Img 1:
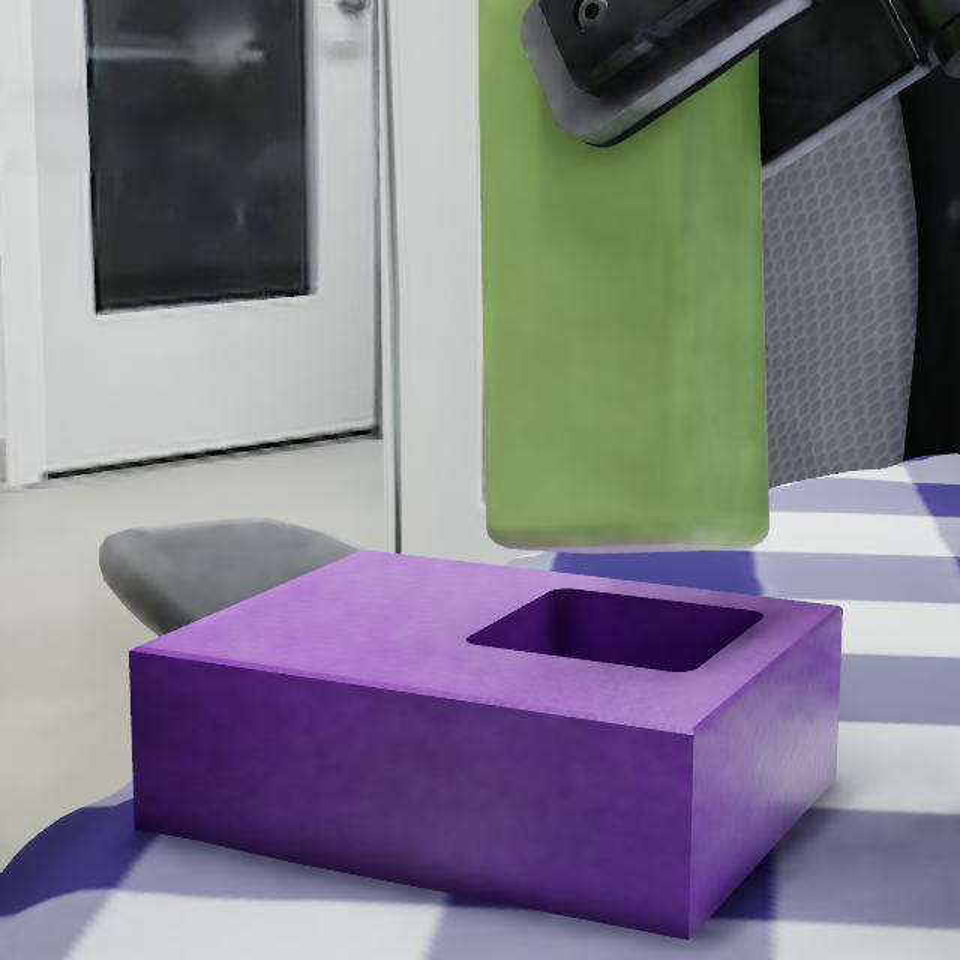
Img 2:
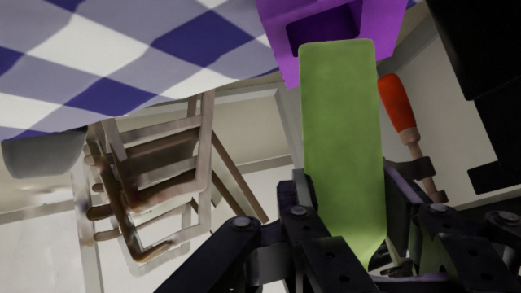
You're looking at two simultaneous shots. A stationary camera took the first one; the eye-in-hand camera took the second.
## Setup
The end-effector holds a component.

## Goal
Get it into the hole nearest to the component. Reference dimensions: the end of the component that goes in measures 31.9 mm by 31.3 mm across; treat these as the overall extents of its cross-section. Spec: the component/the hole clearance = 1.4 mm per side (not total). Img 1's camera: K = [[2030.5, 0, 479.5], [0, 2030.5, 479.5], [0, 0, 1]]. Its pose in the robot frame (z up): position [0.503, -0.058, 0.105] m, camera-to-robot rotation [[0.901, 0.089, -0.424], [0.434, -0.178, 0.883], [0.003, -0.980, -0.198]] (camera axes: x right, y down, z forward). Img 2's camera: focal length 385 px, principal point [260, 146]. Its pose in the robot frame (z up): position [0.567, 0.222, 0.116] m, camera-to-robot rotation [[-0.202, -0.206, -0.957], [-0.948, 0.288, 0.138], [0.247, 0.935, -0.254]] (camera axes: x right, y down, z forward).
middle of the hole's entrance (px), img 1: [618, 627]
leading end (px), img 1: [630, 549]
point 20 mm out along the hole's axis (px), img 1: [620, 489]
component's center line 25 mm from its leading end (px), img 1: [627, 373]
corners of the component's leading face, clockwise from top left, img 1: [483, 550], [684, 542], [772, 548], [584, 555]
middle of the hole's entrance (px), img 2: [324, 31]
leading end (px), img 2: [333, 50]
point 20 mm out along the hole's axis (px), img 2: [337, 68]
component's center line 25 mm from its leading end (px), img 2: [336, 104]
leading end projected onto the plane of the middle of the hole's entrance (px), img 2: [325, 28]
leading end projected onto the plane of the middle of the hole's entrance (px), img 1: [629, 629]
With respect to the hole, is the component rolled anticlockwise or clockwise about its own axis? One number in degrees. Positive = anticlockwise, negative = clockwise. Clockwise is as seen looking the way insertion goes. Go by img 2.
-3.9
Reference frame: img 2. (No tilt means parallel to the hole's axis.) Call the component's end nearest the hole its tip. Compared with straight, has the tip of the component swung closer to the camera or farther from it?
closer
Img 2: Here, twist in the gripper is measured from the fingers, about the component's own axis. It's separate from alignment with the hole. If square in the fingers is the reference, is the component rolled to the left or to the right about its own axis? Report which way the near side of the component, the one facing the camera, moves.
left
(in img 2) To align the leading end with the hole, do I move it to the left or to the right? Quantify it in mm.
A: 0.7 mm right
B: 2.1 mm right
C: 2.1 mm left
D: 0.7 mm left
D
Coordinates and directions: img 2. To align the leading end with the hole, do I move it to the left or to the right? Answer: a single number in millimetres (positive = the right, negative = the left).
-0.7
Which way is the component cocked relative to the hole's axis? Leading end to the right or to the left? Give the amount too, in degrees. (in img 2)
14.4° right
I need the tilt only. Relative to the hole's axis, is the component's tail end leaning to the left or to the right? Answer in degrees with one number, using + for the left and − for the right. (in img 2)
14.4
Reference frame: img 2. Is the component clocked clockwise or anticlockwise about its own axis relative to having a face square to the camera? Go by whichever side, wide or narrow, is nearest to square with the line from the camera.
clockwise
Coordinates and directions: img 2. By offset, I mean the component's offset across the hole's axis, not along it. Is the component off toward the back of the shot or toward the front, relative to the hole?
Toward the front
